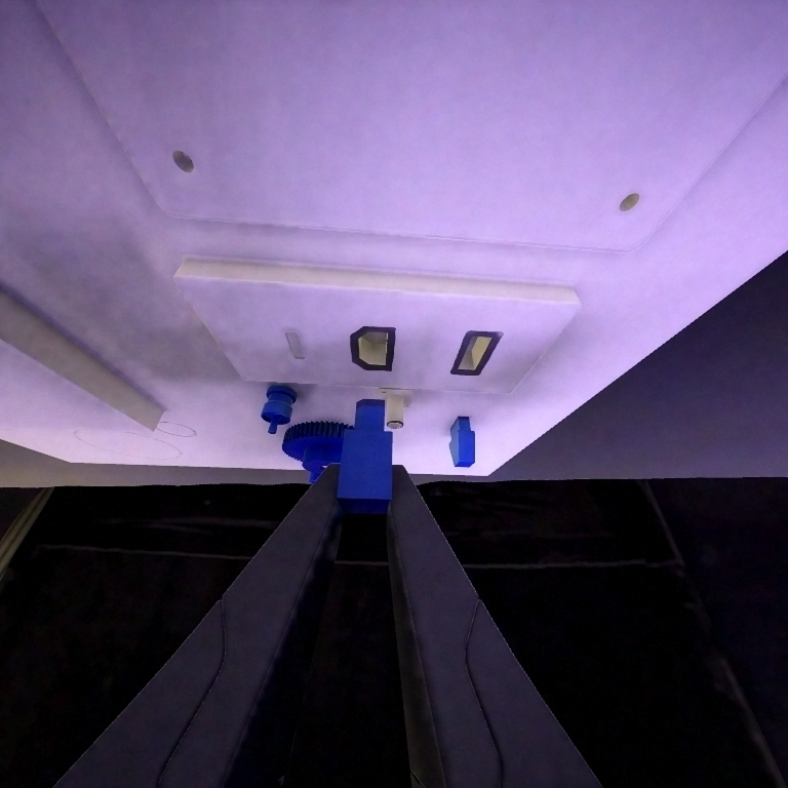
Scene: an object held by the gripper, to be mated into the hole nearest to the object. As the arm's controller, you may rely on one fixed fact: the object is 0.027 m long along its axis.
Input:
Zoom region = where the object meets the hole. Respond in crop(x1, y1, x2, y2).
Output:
crop(220, 300, 490, 570)
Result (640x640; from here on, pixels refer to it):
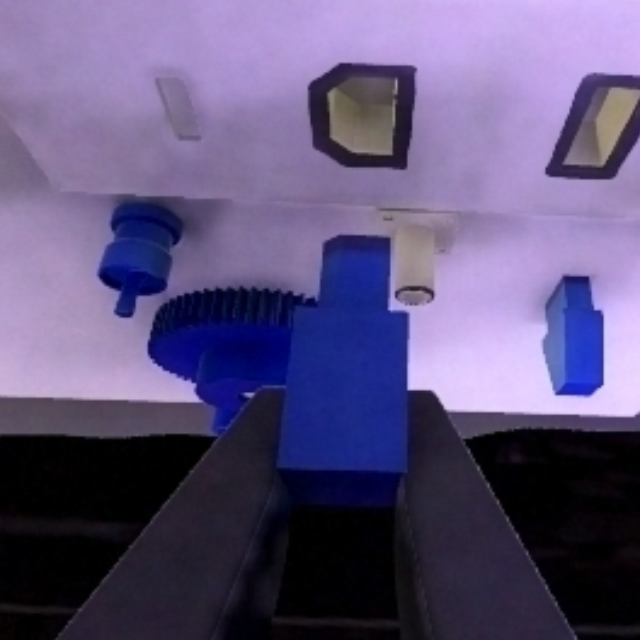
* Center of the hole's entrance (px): [361, 120]
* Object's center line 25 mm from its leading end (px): [343, 474]
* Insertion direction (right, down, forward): [0.01, -0.85, 0.53]
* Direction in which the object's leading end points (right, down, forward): [0.01, -0.85, 0.53]
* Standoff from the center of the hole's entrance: 26 mm
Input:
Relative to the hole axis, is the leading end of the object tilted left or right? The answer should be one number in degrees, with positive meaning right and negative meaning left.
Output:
0
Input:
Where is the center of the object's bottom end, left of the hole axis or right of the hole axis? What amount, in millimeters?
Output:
Right, 1 mm
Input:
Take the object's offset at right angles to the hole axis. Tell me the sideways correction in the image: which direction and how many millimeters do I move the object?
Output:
Left, 1 mm
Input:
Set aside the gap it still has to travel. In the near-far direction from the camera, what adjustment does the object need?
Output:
Move it farther from the camera.
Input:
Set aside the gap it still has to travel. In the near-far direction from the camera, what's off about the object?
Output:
It's too near the camera.
